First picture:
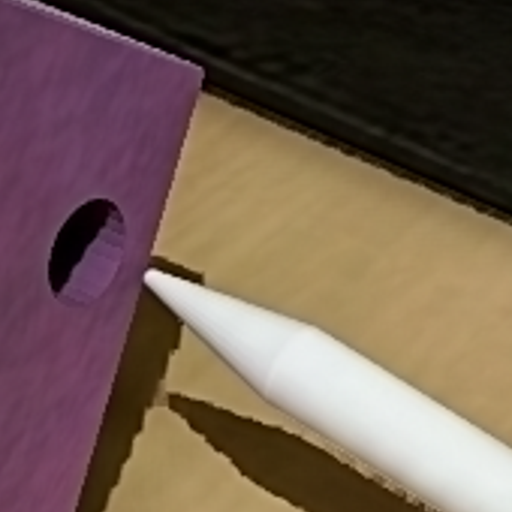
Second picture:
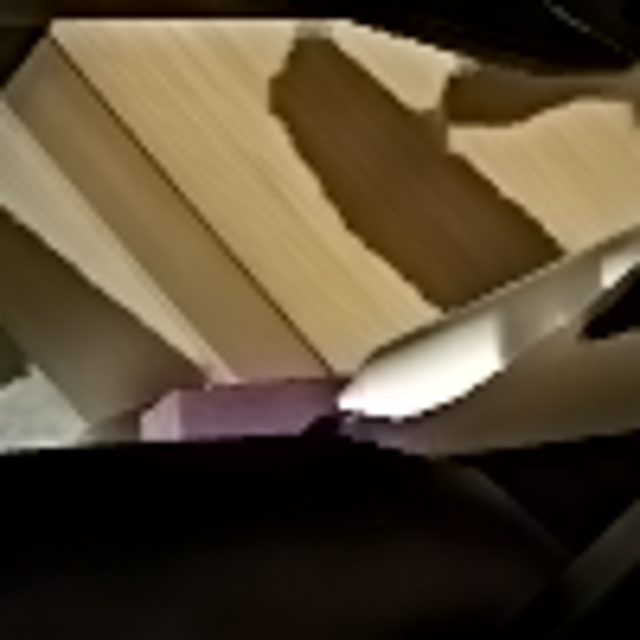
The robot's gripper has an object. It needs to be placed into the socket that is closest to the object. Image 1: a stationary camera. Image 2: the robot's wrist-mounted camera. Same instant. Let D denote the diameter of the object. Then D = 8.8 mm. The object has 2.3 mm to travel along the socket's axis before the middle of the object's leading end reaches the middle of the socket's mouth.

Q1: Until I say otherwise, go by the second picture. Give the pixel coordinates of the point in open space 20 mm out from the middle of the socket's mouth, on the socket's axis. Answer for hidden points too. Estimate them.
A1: x=374, y=443
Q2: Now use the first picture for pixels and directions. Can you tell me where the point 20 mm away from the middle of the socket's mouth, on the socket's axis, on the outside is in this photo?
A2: x=276, y=333
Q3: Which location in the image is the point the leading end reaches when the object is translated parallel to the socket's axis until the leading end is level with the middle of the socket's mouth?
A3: x=126, y=266
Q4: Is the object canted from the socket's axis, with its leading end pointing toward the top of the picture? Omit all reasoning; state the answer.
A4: Yes
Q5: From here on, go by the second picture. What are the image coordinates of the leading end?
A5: x=342, y=402
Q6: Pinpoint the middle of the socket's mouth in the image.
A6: x=337, y=455
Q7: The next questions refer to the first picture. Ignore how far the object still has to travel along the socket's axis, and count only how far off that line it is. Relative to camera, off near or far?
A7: Far
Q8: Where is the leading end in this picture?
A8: x=146, y=274
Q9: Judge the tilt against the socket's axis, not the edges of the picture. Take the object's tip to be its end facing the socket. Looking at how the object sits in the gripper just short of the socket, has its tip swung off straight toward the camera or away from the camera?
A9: Its tip has swung 5° toward the camera.
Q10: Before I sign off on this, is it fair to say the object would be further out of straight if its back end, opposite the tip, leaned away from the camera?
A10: Yes
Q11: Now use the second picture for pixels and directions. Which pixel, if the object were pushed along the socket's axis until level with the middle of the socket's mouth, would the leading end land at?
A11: x=338, y=404
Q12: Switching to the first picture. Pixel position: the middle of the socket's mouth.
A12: x=88, y=253
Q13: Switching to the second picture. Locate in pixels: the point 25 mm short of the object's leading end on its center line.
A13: x=424, y=368
